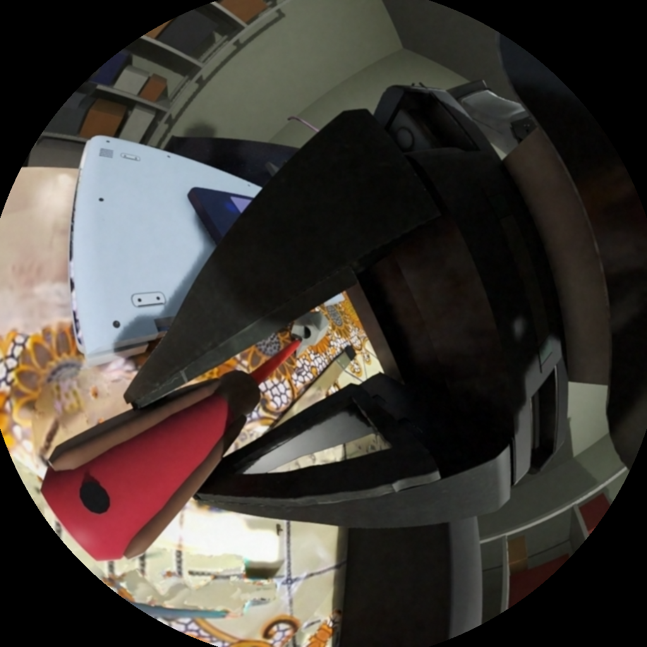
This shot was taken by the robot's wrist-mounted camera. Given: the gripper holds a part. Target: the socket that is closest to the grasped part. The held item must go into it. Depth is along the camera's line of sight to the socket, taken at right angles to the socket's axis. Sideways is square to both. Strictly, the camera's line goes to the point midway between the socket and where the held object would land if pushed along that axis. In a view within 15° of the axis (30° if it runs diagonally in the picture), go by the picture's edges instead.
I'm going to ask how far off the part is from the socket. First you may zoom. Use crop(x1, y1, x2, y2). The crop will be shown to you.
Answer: crop(250, 300, 350, 400)
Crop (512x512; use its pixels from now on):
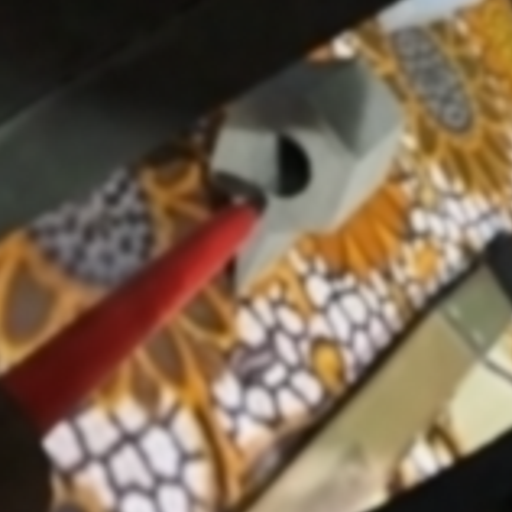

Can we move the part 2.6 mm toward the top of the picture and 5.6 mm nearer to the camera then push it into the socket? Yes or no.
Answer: No. Swing the part's back end 14° further from the camera, pivoting on its leading end. Then make that move, and slide it straight in.
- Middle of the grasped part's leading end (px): (265, 199)
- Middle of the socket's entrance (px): (280, 166)
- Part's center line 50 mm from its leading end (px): (166, 273)
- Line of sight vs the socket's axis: 32°
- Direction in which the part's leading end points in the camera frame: [0.17, -0.13, 0.98]
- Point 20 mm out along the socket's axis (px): (227, 208)
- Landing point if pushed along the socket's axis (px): (268, 196)
